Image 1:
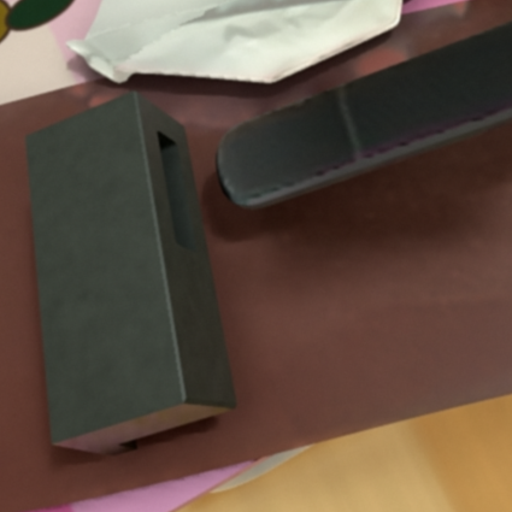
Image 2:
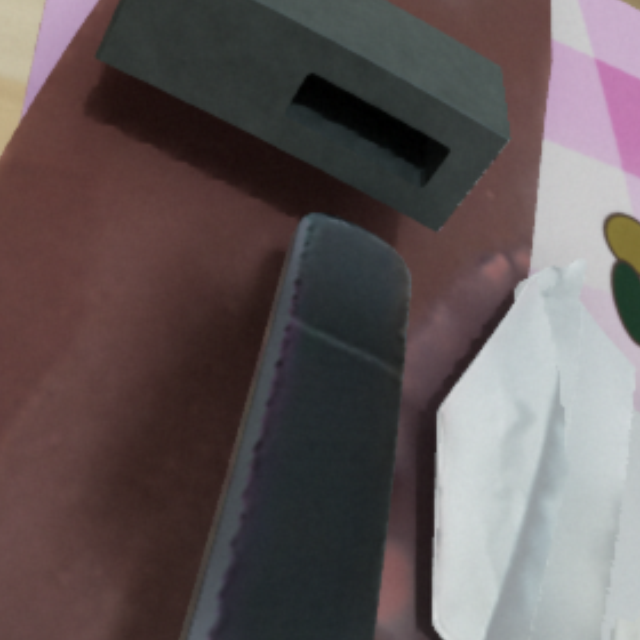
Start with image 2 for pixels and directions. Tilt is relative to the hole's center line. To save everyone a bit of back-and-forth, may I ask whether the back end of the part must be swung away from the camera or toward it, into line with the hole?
Away

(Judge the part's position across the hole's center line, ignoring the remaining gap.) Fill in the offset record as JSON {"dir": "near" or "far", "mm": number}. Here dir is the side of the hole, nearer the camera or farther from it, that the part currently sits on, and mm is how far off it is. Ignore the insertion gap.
{"dir": "far", "mm": 17}

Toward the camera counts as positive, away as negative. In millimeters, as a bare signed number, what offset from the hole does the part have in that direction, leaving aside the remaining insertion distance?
-17

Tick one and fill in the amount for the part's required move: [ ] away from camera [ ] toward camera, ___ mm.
Toward camera, 17 mm
